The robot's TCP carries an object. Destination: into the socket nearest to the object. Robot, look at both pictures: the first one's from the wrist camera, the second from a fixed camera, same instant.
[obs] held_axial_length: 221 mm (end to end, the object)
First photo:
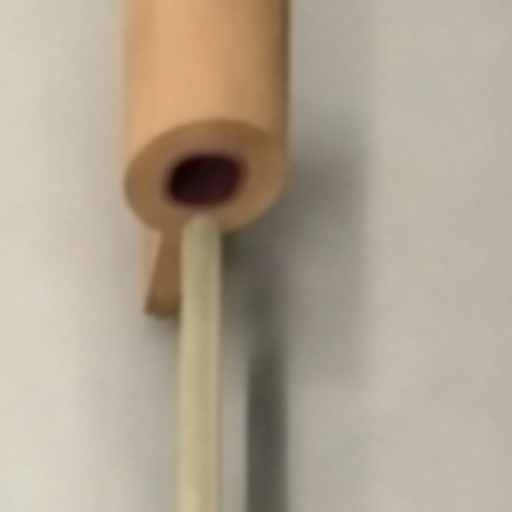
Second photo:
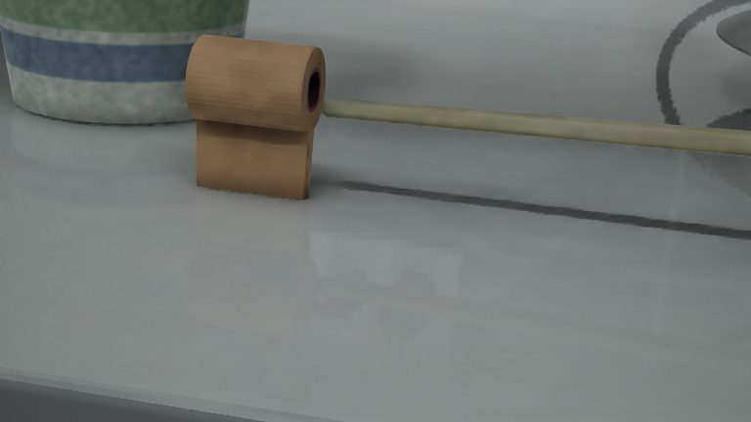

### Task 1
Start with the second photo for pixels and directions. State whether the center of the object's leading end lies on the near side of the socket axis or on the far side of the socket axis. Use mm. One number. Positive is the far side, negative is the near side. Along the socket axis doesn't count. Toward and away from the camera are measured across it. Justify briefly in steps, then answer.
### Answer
The second photo: leading end at (324, 107), socket at (313, 89)
The first photo: leading end at (202, 225), socket at (204, 180)
Let g be the gap along the axis, d the offset away from the second photo's camera, and s the offset downward in the second photo
s ≈ 3.2 mm
In the second photo it looks 2.4 mm out along the axis: 0.96 g + 0.27 d = 2.4
In the first photo it looks -0.2 mm across the axis (right is positive): 0.91 d - 0.41 s = -0.2
Solving: g = 2.2 mm, d = 1.2 mm
Answer: 1.2

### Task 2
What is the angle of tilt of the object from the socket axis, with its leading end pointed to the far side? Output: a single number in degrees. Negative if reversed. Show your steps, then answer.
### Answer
If it were straight, the object would be seen about 75° from end-on
It's seen about 74° from end-on
Its rear end leans 75 - 74 = 1° to the near side, so its leading end points to the far side
Answer: 1

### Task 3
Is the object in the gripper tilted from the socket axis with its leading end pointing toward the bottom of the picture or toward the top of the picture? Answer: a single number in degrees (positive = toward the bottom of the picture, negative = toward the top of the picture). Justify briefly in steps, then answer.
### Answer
Leading end at (324, 107)
50 mm back along its center line: (576, 128)
If it were straight, that would be at (576, 136)
The difference has a component of 7.7 px toward the top of the picture
At about 5.27 px/mm, that's 7.7 / 5.27 = 1.5 mm
Its rear end leans asin(1.5 / 50) = 2° that way, so its leading end points toward the bottom of the picture
Answer: 2
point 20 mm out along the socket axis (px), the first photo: (201, 376)
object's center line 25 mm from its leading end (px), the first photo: (200, 459)
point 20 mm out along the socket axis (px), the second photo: (411, 100)
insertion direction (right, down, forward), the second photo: [-0.97, -0.13, 0.20]
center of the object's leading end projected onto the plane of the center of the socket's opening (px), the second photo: (313, 105)
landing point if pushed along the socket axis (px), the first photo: (202, 204)
